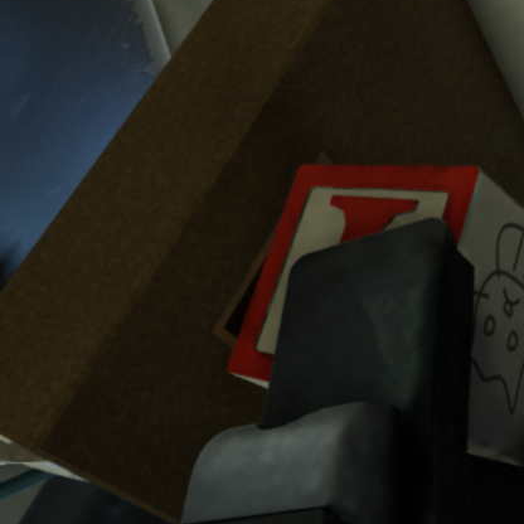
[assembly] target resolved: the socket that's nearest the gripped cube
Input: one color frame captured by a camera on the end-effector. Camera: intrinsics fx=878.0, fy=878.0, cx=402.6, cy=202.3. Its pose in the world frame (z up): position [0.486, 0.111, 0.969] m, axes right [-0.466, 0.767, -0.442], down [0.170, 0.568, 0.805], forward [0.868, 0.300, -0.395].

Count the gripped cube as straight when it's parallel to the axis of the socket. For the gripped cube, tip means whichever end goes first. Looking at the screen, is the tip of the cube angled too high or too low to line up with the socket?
Too low

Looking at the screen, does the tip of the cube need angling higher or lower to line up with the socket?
Higher

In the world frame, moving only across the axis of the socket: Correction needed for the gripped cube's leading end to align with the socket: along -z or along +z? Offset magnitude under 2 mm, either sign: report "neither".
-z

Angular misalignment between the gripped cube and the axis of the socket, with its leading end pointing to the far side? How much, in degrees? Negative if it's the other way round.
+4

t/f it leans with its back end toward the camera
true

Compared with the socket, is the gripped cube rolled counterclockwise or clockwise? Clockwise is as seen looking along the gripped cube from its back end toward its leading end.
counterclockwise

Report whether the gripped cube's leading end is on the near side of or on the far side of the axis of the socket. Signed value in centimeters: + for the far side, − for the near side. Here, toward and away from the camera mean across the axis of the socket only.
-1.67

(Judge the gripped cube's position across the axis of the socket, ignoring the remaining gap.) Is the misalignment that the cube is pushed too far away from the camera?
No

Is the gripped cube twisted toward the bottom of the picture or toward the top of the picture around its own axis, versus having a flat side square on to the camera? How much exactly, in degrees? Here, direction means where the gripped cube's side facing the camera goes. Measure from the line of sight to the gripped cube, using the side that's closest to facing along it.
up, 14°

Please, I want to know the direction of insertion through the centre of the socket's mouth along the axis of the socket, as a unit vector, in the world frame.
[0.85, -0.53, 0.00]

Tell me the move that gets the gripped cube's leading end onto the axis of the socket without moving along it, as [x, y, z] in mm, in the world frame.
[8.2, 12.9, -6.8]
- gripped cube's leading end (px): (331, 302)
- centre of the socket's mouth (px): (321, 291)
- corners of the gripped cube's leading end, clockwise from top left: (298, 164), (415, 247), (360, 427), (224, 371)
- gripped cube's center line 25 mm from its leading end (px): (477, 322)
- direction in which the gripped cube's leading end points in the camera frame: [-0.79, -0.03, 0.61]

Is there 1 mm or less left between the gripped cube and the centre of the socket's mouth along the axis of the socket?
no
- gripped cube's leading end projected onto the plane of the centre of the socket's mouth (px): (254, 279)
